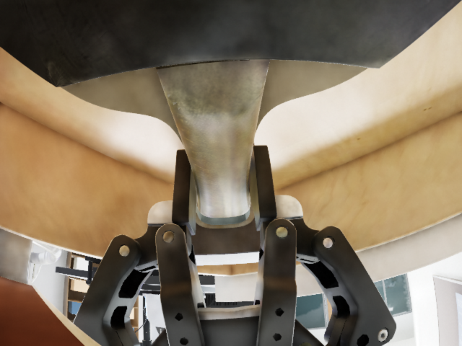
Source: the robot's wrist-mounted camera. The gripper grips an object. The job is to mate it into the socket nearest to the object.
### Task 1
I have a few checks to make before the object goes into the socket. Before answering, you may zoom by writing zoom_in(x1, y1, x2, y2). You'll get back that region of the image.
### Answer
zoom_in(120, 50, 360, 290)
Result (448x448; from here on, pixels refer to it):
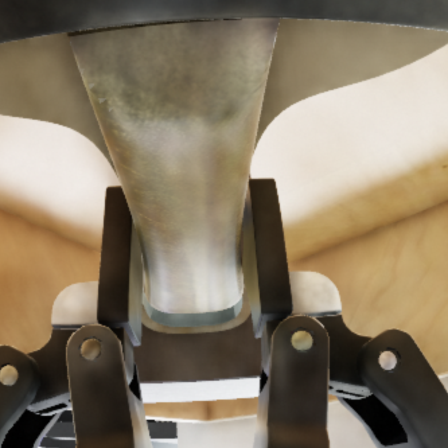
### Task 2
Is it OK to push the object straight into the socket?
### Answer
Yes. It's lined up and straight, so push it straight in.
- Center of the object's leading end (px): (192, 283)
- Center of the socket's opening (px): (192, 293)
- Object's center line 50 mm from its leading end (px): (187, 199)
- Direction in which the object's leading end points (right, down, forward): [-0.01, 0.50, 0.87]
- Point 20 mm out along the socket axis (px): (191, 269)
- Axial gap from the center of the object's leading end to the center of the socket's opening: 8.0 mm
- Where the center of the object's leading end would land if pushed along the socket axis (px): (192, 292)
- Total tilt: 0.8°
